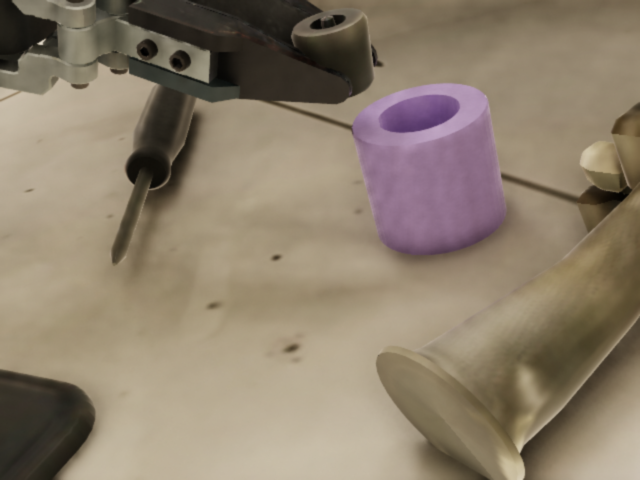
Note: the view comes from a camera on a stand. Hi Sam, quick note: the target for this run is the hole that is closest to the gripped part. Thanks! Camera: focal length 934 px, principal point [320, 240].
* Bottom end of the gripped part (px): [343, 87]
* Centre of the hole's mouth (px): [418, 113]
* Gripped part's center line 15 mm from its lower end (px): [331, 35]
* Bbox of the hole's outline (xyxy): [378, 94, 459, 132]
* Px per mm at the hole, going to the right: 3.6
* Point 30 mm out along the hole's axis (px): [396, 10]
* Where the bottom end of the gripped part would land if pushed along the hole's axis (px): [354, 131]
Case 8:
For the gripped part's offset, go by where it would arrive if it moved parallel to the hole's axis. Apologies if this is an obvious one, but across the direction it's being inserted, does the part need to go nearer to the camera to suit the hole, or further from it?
further
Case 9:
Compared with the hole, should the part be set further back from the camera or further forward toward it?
Further back
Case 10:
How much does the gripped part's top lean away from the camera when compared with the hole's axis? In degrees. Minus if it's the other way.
0
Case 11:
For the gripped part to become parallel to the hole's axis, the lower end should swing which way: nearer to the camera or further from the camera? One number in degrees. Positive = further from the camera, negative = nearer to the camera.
0
